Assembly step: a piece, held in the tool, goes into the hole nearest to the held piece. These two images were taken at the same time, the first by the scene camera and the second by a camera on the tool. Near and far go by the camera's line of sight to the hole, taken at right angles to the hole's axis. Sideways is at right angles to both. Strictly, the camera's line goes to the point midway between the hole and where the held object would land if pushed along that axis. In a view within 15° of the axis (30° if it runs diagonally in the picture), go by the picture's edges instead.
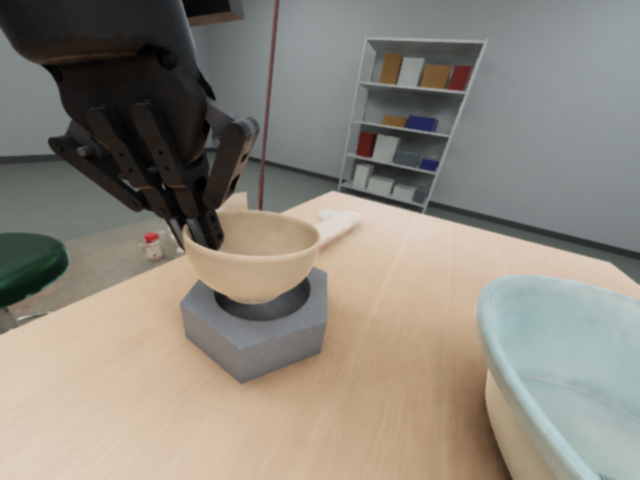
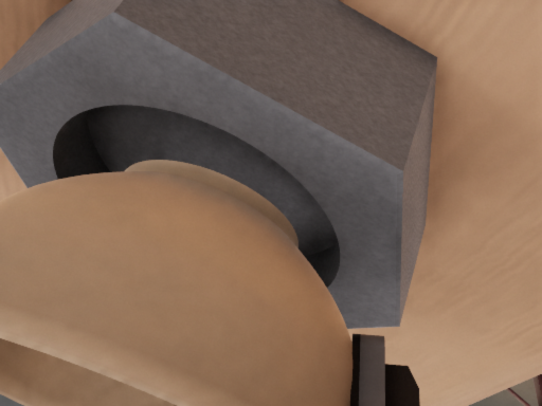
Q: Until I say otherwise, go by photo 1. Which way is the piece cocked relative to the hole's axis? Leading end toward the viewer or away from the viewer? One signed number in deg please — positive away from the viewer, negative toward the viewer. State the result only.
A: -6

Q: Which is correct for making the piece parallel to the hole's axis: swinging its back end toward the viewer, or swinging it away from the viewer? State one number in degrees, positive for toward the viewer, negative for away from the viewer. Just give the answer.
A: 6

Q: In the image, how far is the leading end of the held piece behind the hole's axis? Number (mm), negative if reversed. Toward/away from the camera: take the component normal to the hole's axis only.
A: -4.4

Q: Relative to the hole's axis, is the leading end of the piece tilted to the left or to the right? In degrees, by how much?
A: 2° left

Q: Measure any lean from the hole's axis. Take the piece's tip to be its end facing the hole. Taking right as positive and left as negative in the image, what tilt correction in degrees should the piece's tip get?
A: 2°

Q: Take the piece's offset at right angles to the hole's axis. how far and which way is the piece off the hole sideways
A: 8.7 mm left

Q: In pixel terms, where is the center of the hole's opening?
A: (264, 285)

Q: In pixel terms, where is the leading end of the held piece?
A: (254, 286)

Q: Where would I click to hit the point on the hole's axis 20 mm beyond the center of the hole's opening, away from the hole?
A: (265, 266)

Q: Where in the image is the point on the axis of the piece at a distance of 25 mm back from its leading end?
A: (255, 260)

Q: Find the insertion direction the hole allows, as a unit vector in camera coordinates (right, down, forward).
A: [-0.14, 0.88, 0.46]

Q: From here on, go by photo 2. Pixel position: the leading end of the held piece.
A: (208, 218)

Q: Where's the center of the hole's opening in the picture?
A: (192, 220)

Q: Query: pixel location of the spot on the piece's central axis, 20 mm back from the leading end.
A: (177, 287)

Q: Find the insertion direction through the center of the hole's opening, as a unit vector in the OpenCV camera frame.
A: [0.33, -0.75, 0.57]

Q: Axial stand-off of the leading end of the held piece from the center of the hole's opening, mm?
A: 2.6 mm

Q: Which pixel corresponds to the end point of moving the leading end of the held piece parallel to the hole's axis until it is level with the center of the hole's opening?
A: (212, 211)

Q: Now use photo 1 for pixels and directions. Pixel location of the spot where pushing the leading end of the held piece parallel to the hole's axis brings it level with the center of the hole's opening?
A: (254, 288)

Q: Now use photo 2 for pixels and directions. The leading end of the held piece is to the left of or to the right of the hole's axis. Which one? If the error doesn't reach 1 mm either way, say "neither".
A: Right
